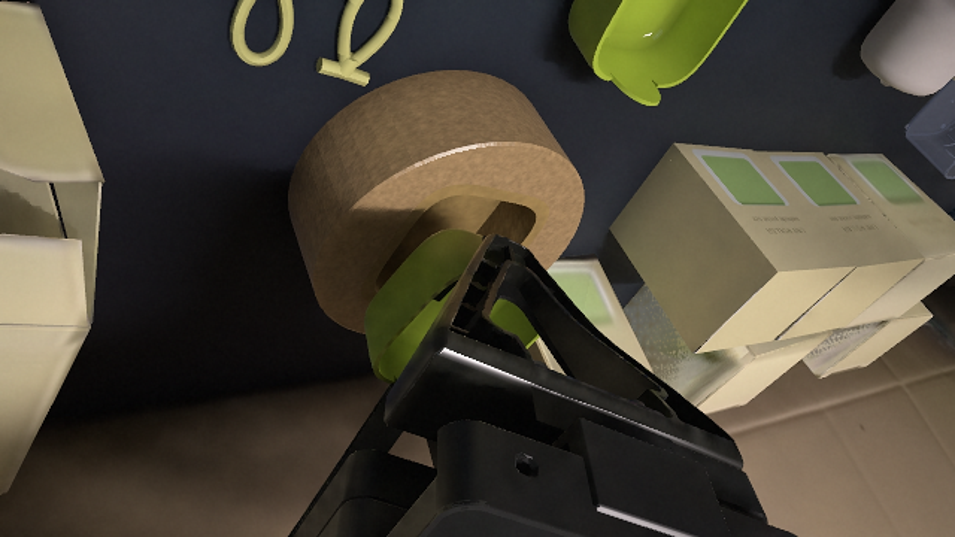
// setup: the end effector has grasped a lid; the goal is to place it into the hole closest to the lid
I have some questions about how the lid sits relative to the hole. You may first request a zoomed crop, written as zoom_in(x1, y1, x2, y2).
zoom_in(210, 0, 650, 440)
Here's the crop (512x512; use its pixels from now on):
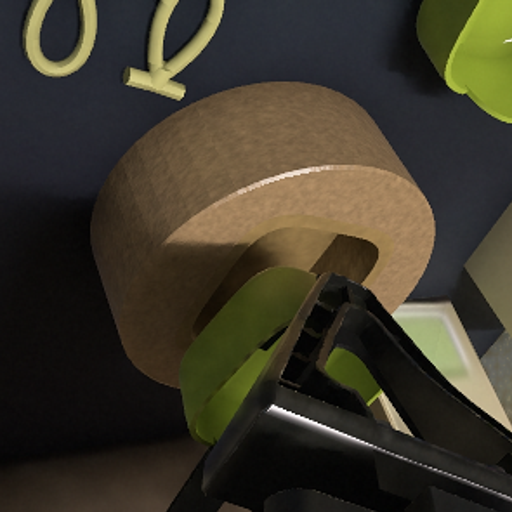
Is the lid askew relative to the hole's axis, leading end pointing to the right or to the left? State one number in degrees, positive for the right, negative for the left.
1
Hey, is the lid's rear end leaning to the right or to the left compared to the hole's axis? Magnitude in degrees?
Left, 1°
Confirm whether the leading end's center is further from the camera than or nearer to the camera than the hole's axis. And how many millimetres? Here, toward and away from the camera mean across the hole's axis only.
Nearer, 7 mm
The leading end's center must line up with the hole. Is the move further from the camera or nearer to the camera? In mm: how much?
Further, 7 mm
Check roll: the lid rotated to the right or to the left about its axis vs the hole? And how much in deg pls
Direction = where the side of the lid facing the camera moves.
Right, 10°
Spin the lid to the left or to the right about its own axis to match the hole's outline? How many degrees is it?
Left, 10°
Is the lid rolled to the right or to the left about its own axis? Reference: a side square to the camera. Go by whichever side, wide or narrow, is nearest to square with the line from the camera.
Left
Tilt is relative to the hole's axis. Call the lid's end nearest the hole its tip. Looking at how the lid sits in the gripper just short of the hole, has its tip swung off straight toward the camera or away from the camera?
Its tip has swung 10° away from the camera.
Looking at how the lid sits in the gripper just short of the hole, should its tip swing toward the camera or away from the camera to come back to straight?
Its tip should swing 10° toward the camera.
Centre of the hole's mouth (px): (286, 295)
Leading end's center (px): (272, 332)
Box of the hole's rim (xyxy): [191, 227, 377, 351]
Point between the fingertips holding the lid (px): (291, 368)
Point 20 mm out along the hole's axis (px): (314, 353)
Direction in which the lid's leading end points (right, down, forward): [-0.33, -0.67, 0.66]
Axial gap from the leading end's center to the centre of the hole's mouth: 13 mm
